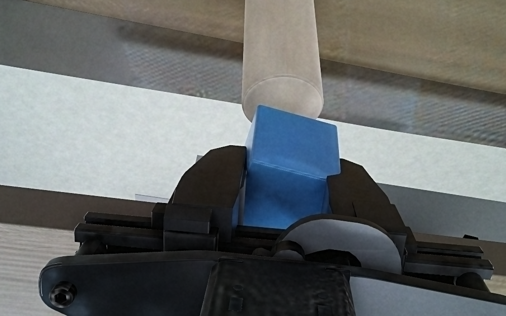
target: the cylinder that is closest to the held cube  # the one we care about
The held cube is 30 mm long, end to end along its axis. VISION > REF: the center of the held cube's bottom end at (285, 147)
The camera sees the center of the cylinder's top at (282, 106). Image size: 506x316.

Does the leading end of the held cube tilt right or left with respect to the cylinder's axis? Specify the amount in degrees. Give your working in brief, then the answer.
Leading end at (285, 147)
20 mm back along its center line: (283, 185)
If it were straight, that would be at (286, 196)
The difference has a component of 3.2 px left
At about 3.21 px/mm, that's 3.2 / 3.21 = 1.0 mm
Its rear end leans asin(1.0 / 20) = 3° that way, so its leading end points right
=> 3° right
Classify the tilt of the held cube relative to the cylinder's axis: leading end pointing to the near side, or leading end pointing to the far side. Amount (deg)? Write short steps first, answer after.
Leading end at (285, 147)
20 mm back along its center line: (283, 185)
If it were straight, that would be at (286, 196)
The difference has a component of 8.8 px to the near side
At about 1.87 px/mm, that's 8.8 / 1.87 = 4.7 mm
Its rear end leans asin(4.7 / 20) = 14° that way, so its leading end points to the far side
=> 14° to the far side
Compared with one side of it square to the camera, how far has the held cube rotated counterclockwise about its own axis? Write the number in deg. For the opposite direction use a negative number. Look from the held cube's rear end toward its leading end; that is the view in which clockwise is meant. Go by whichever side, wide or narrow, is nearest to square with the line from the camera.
-15
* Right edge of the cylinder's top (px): (323, 105)
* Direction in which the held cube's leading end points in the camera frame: [0.08, -0.60, 0.79]
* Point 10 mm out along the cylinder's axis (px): (283, 127)
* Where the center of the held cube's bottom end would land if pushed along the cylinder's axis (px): (283, 106)
